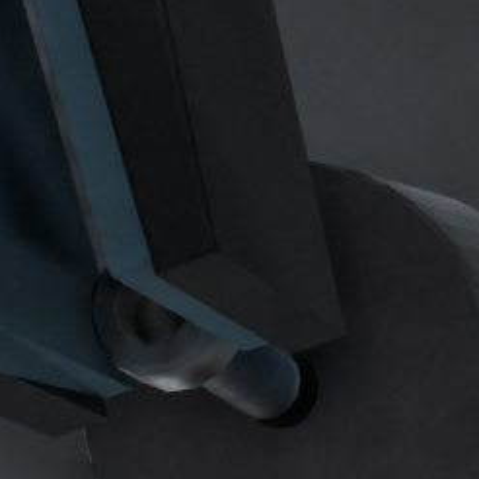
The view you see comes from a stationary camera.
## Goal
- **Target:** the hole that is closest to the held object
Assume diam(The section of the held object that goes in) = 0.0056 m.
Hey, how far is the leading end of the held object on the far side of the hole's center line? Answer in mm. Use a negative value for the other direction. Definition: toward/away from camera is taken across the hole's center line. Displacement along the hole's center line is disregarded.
0.1
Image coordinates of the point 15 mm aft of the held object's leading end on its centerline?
(203, 340)
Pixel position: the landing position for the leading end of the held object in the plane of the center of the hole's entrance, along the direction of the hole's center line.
(279, 385)
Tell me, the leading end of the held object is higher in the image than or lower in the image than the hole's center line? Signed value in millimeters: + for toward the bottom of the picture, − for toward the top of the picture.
-0.1
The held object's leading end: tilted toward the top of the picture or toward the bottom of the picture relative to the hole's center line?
Down
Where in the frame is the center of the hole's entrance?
(280, 388)
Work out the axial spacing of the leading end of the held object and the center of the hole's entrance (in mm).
2.3 mm
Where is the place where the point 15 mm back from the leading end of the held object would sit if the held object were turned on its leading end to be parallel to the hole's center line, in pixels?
(180, 374)
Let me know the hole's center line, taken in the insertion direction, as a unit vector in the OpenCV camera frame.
[0.40, 0.05, 0.92]
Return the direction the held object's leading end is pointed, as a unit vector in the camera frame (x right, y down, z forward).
[0.28, 0.21, 0.94]
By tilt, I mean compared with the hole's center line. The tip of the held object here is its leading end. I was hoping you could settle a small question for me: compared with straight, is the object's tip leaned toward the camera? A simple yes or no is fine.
No
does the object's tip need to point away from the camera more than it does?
no
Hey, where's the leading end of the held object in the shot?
(267, 384)
